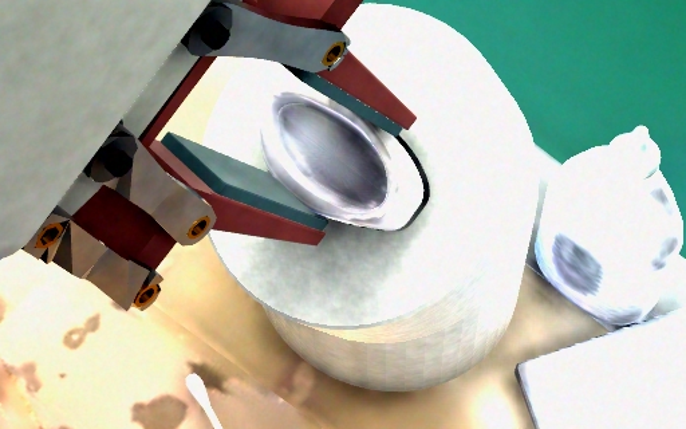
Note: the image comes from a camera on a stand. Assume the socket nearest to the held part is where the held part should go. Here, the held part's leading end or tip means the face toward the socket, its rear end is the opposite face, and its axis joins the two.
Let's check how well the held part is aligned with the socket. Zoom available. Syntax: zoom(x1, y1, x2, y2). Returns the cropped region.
zoom(230, 70, 490, 330)
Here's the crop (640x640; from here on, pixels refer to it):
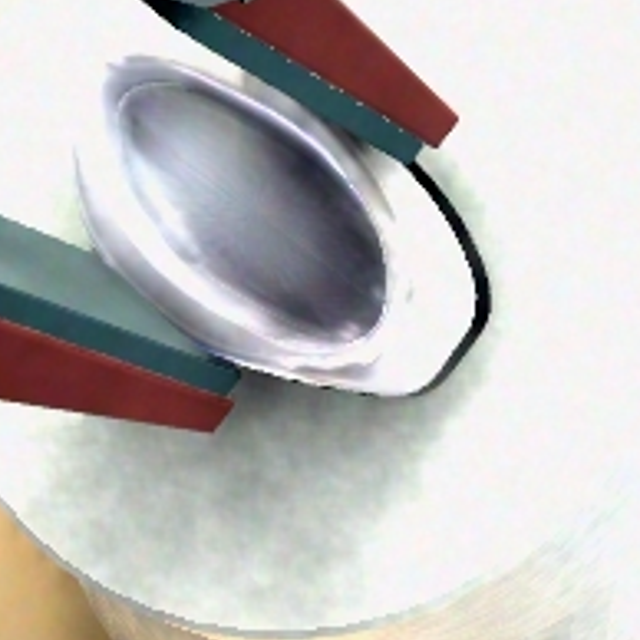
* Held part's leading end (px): x=288, y=229
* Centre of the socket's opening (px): x=295, y=227
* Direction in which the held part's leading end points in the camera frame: [0.39, 0.16, 0.90]
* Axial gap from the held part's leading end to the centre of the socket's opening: 5.7 mm
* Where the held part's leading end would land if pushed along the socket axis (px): x=305, y=242
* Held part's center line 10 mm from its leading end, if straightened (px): x=258, y=206

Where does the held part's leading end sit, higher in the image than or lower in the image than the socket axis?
Lower

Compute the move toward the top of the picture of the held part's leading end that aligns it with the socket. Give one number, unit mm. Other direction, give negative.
1.7

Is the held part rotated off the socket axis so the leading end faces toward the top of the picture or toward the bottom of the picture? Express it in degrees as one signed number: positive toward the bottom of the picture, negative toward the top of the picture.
-2.1

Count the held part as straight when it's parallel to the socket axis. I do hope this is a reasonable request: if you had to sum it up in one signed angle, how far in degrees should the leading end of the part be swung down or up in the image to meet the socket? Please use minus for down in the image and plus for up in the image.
-2.1°

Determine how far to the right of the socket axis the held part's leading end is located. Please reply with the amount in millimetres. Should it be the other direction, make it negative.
1.2
